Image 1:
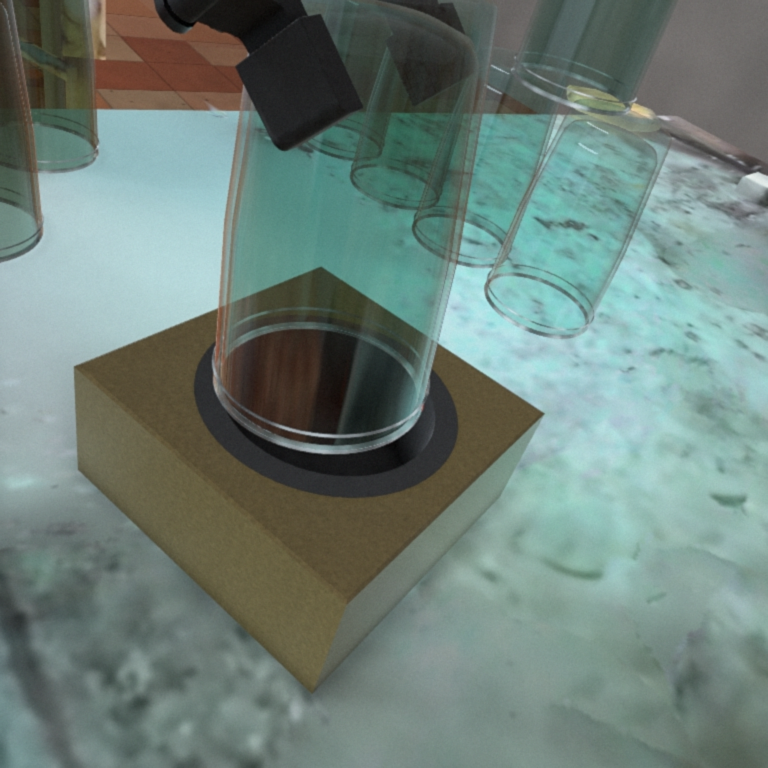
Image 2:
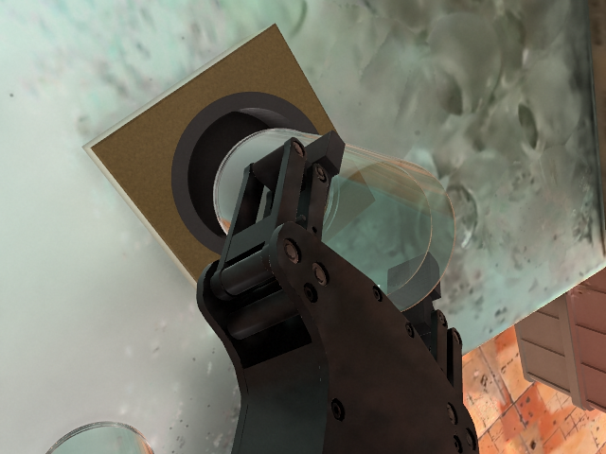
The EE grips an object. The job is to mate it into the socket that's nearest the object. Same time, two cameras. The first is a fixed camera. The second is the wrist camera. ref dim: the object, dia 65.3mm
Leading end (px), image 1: (320, 383)
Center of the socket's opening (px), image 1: (331, 394)
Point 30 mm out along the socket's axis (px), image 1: (351, 320)
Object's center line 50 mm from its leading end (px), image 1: (344, 233)
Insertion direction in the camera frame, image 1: [-0.25, 0.75, 0.62]
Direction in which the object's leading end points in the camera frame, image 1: [-0.18, 0.79, 0.58]
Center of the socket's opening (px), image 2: (255, 178)
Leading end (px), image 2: (275, 193)
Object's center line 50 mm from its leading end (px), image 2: (315, 210)
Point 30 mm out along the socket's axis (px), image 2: (279, 182)
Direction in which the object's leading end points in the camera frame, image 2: [-0.38, -0.20, 0.90]
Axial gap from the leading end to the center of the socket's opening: 11 mm
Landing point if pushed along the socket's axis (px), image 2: (267, 191)
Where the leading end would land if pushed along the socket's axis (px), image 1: (314, 408)

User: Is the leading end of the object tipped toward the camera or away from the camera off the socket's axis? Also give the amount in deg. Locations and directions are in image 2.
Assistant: Away, 4 degrees

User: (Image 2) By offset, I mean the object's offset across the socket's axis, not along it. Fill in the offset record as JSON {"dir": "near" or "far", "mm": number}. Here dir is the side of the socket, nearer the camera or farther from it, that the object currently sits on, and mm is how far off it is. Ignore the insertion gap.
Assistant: {"dir": "far", "mm": 8}

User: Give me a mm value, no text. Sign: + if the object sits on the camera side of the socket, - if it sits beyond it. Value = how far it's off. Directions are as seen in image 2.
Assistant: -8

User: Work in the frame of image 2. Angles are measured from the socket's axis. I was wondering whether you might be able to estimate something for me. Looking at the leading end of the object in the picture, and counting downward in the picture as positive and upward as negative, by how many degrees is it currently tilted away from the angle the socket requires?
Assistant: -4°

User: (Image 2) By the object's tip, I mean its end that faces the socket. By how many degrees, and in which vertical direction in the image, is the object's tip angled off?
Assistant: 4° up
